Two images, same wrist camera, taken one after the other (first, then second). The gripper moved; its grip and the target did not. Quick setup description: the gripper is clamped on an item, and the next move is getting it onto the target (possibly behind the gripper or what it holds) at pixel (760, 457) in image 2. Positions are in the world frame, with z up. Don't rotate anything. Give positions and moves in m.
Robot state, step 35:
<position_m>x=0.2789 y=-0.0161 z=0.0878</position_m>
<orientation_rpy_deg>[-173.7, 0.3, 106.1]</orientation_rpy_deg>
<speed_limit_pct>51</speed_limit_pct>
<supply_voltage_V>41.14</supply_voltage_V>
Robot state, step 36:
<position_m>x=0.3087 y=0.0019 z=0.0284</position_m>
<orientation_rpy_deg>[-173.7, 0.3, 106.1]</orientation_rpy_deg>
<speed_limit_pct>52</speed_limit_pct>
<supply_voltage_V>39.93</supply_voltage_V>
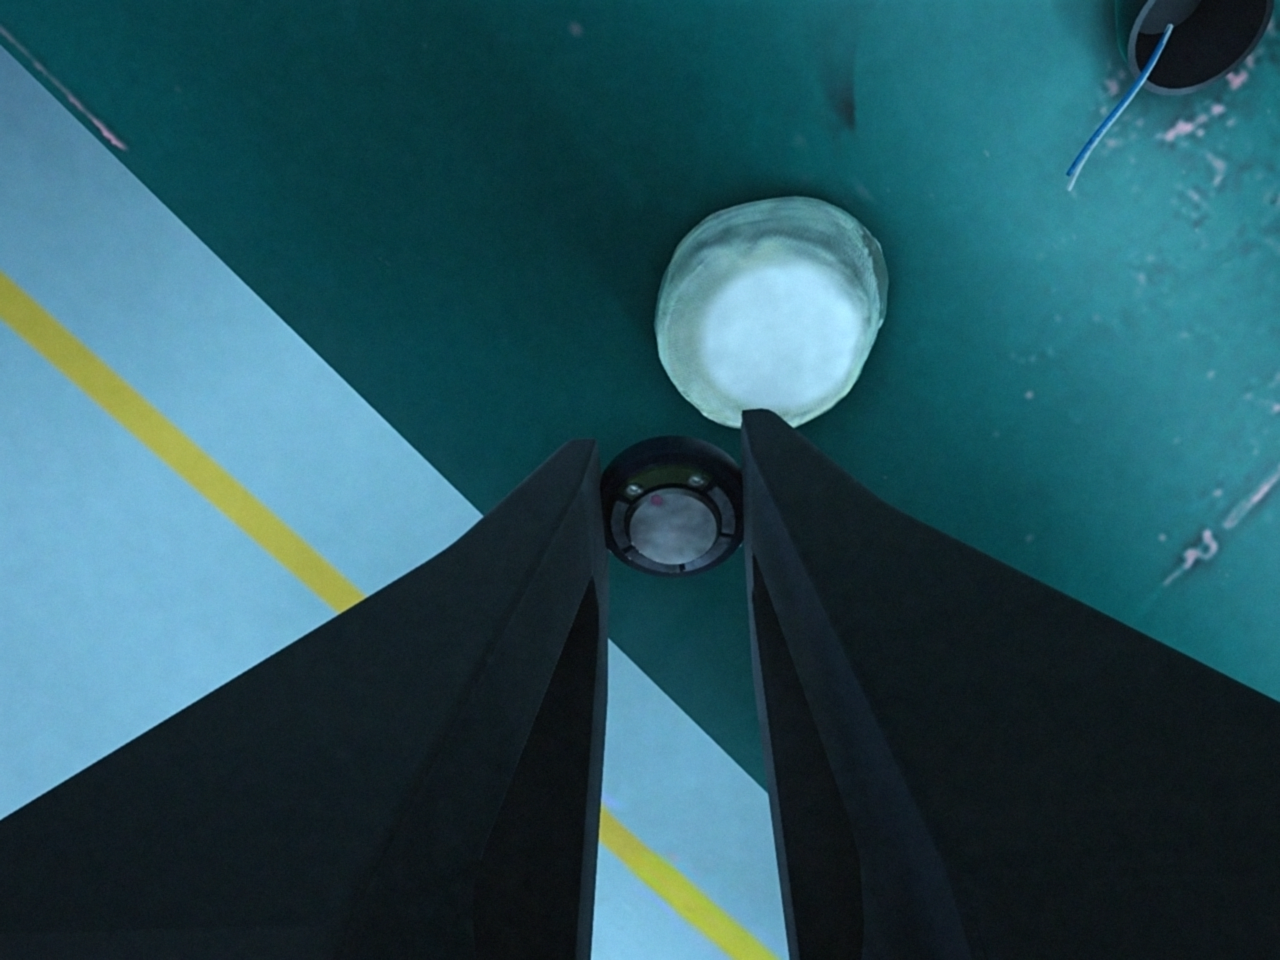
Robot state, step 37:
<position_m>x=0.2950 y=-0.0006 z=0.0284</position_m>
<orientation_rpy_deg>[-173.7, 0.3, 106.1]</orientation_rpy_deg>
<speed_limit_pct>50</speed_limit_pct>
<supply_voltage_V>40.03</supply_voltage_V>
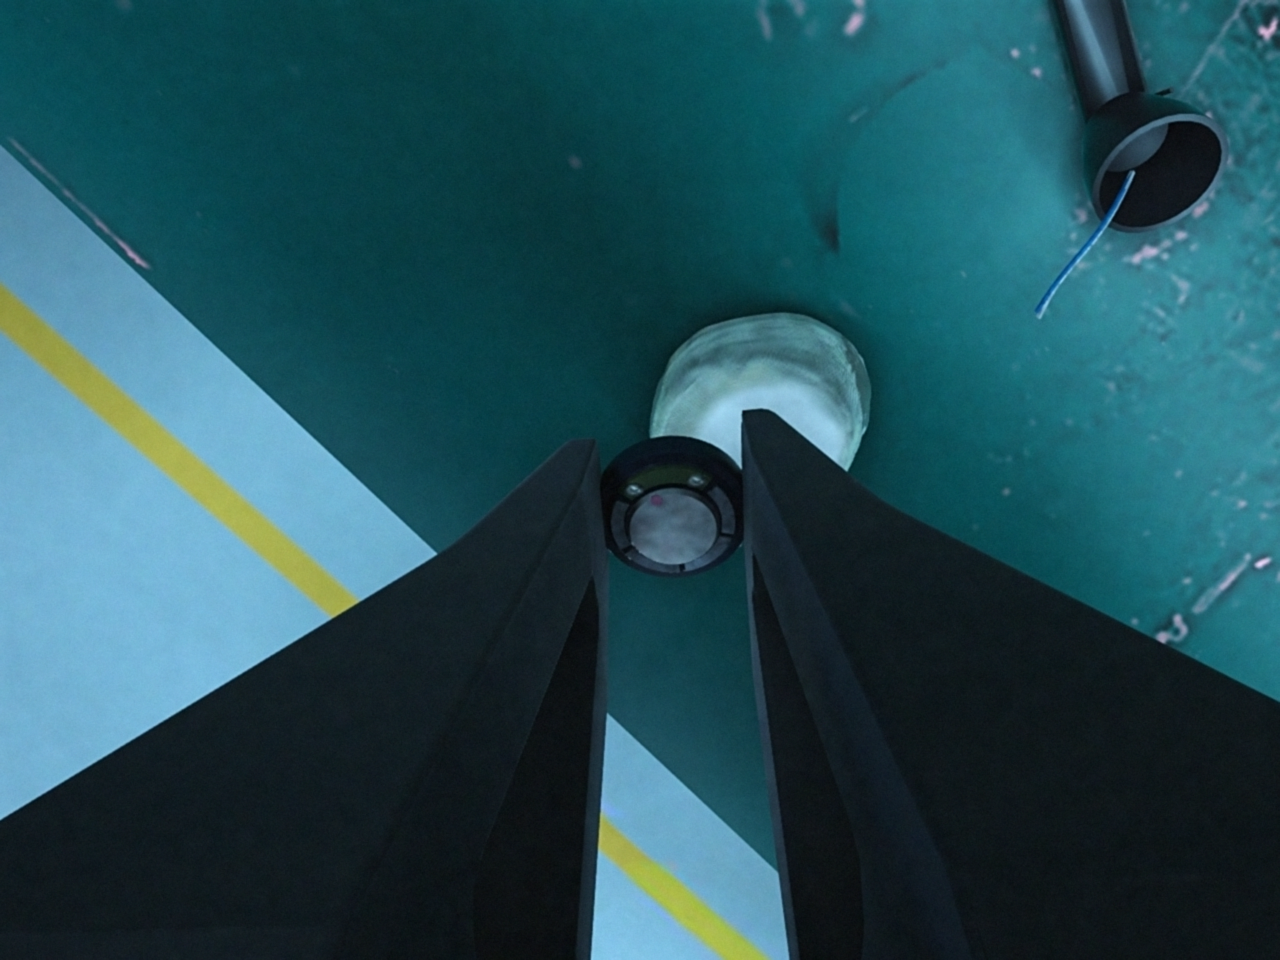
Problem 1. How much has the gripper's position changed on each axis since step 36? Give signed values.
x=-0.0137 y=-0.0025 z=0.0000
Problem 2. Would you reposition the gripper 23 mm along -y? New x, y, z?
x=0.2950 y=-0.0236 z=0.0284
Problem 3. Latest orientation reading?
[-173.7, 0.3, 106.1]
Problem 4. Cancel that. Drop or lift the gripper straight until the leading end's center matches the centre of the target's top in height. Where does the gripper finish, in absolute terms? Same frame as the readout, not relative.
x=0.2950 y=-0.0006 z=0.0135
